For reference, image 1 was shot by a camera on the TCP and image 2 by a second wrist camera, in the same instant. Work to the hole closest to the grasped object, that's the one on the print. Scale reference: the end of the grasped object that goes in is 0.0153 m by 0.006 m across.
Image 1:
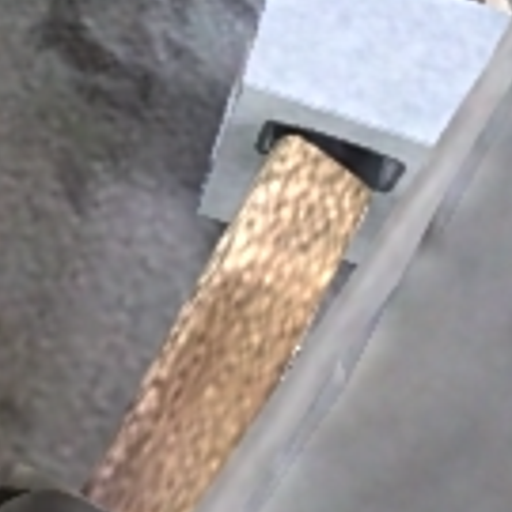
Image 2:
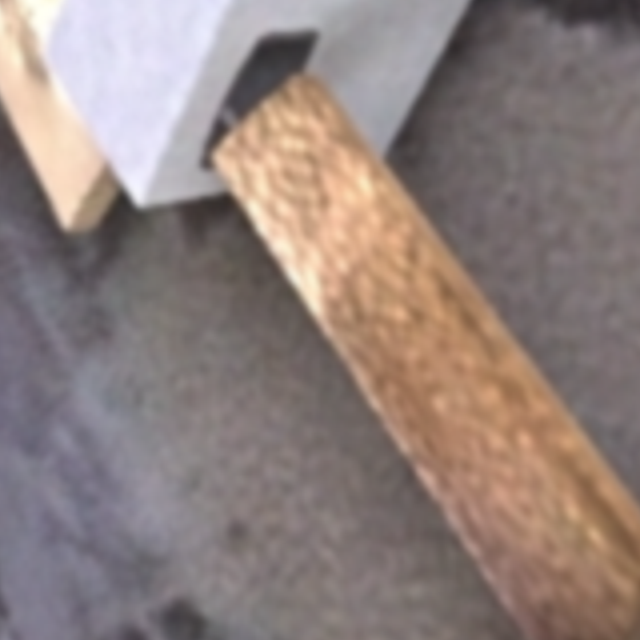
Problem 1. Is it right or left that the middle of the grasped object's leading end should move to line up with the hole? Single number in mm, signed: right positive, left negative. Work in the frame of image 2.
0.3
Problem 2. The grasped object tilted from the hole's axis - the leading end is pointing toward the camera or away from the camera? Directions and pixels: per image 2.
Toward
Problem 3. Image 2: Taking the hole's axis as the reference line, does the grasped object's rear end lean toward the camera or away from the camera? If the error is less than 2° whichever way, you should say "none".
Away
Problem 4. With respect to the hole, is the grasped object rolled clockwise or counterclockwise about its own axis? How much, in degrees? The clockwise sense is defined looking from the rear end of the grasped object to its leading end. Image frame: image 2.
Clockwise, 19.1°
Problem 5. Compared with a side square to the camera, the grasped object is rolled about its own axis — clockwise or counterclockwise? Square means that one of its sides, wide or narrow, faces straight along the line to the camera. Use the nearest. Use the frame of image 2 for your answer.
Counterclockwise
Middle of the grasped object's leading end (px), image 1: (325, 166)
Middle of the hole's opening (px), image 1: (330, 155)
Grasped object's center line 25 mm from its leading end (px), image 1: (246, 319)
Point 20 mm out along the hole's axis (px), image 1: (299, 279)
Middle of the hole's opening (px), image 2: (256, 101)
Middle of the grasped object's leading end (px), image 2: (263, 115)
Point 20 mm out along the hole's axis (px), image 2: (352, 227)
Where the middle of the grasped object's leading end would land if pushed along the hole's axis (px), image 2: (254, 103)
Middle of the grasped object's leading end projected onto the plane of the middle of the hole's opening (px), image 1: (328, 154)
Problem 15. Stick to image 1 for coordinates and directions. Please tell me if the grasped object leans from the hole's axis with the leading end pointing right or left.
Right
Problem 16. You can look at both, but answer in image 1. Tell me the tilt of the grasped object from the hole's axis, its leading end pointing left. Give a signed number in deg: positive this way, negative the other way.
-12.1
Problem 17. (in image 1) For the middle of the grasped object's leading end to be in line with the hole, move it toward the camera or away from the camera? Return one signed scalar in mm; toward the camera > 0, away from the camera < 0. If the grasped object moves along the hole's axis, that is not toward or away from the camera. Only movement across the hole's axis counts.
-0.2
